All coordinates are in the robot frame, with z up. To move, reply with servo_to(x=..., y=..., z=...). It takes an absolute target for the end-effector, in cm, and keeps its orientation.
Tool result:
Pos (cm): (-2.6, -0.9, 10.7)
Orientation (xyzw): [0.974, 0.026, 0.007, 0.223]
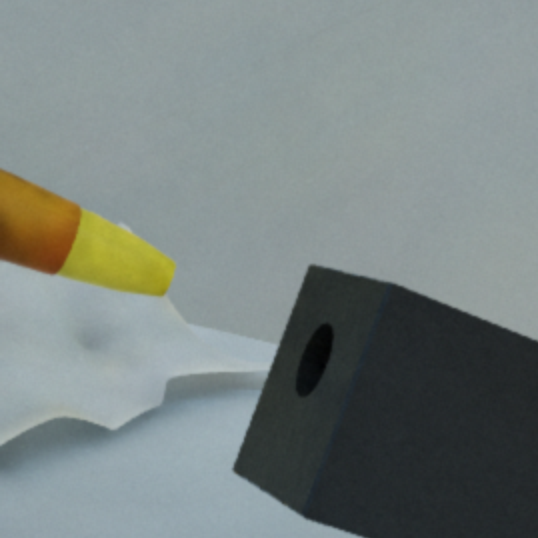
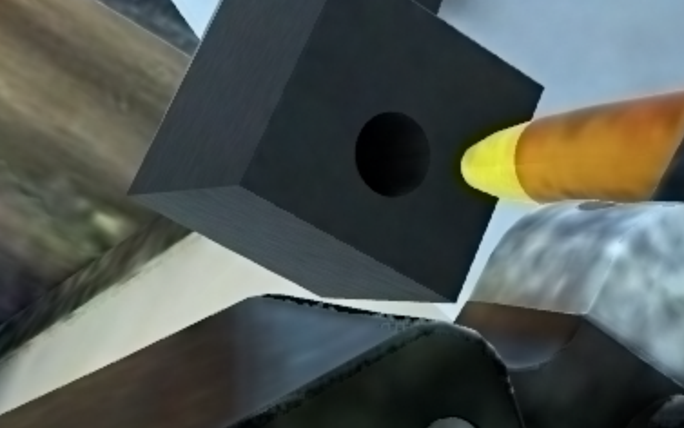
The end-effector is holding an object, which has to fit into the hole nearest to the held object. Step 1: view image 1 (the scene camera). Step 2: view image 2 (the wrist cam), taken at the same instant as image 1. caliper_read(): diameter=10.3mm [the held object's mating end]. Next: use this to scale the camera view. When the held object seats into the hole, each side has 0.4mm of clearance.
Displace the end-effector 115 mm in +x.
servo_to(x=8.9, y=-0.9, z=10.7)

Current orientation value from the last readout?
[0.974, 0.026, 0.007, 0.223]
